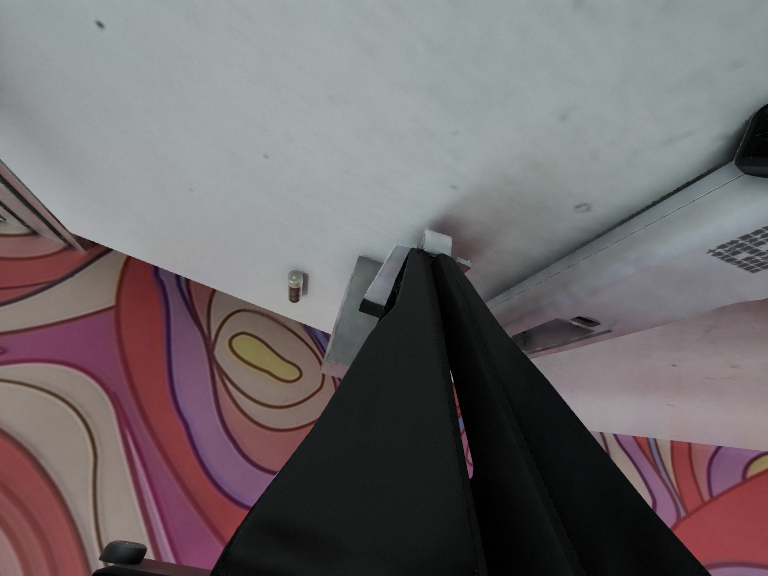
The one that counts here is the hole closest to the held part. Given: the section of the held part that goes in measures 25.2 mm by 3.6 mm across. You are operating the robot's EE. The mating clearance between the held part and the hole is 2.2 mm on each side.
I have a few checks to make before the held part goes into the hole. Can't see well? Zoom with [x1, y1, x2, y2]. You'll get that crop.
[300, 180, 480, 360]
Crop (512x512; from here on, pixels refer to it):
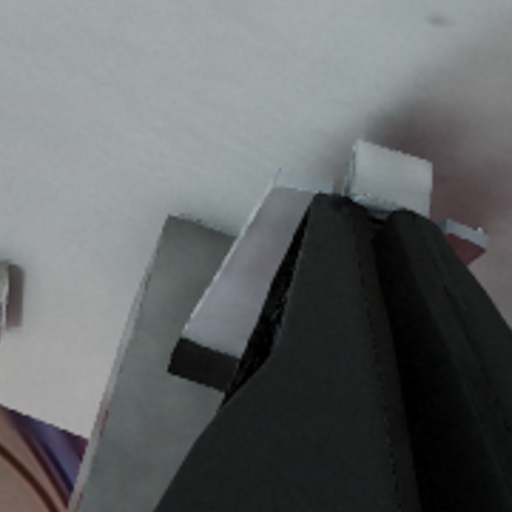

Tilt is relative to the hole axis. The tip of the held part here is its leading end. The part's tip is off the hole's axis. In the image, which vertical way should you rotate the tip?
Down

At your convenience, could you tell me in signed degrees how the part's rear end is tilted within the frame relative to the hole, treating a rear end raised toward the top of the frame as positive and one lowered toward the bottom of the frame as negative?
-4°

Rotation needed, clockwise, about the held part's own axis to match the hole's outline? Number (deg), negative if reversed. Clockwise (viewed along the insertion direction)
3

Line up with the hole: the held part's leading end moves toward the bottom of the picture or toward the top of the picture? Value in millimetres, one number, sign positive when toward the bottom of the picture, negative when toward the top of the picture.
1

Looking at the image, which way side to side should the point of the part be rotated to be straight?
Left
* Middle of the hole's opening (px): [246, 378]
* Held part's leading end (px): [248, 354]
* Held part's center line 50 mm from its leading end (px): [349, 246]
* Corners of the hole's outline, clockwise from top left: [177, 335], [322, 382], [315, 421], [166, 374]
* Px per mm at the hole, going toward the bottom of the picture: 5.1
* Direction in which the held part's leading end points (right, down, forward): [-0.23, 0.31, 0.92]
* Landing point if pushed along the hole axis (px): [233, 372]
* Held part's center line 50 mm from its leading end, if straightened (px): [360, 222]
